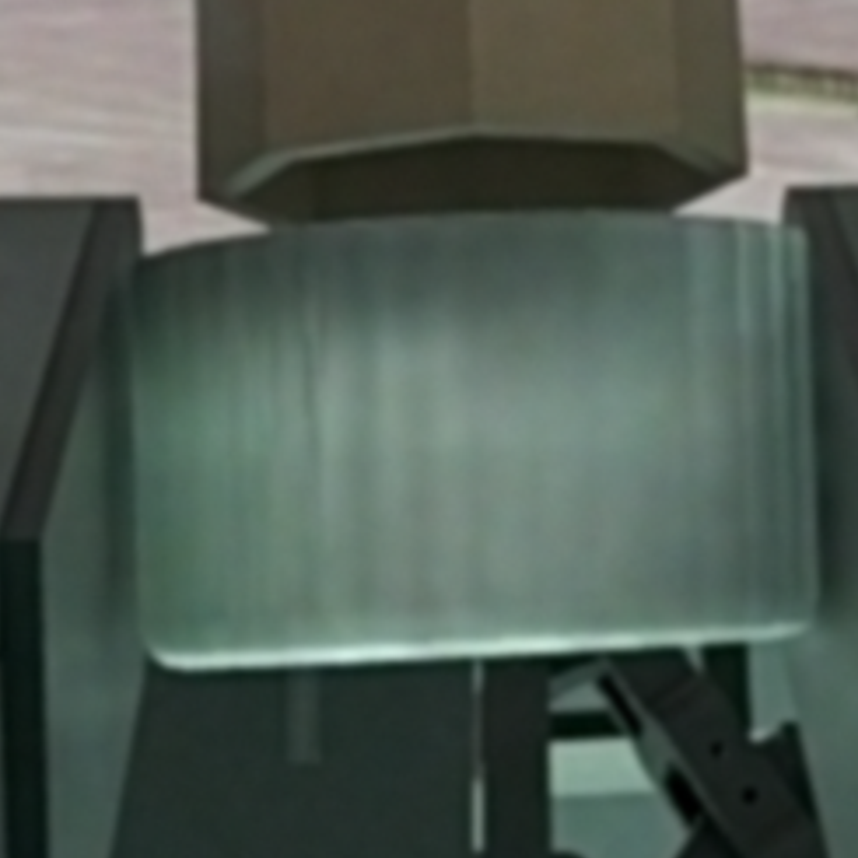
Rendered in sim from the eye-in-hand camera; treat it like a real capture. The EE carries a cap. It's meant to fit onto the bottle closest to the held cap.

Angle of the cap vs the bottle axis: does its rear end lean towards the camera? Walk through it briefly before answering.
If it were straight, the cap would be seen about 79° from end-on
It's seen about 84° from end-on
Its rear end leans 84 - 79 = 5° away from the camera, so its leading end points towards the camera
Answer: no

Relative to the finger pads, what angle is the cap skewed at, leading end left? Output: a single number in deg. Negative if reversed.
1

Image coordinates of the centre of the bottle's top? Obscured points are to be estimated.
[476, 188]

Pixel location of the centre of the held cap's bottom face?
[473, 250]

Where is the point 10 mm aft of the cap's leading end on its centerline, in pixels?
[480, 492]

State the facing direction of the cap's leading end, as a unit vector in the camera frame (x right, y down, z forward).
[-0.05, -0.96, 0.26]

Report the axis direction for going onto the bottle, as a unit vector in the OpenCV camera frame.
[-0.06, -0.94, 0.35]

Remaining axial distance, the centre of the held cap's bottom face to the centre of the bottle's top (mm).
2.7 mm

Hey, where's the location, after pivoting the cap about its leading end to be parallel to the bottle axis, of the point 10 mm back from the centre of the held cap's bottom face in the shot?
[481, 490]

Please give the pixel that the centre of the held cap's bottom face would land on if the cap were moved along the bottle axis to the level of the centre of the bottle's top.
[471, 188]
